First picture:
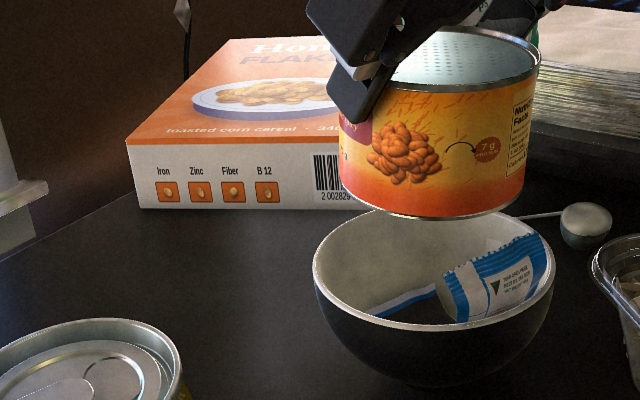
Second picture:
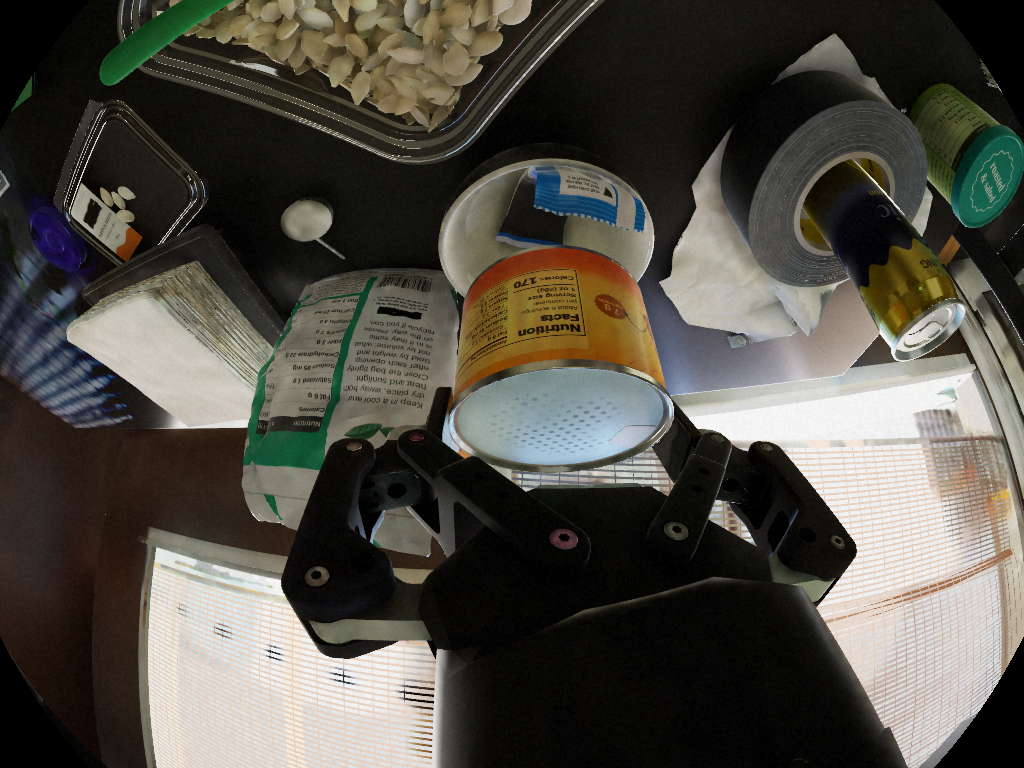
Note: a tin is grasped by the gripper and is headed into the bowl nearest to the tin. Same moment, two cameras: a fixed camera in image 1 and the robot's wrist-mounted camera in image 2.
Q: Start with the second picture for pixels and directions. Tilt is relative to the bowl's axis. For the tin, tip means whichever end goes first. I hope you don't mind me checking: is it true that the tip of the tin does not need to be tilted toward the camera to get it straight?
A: No

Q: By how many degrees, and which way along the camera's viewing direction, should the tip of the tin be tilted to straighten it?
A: 4° toward the camera
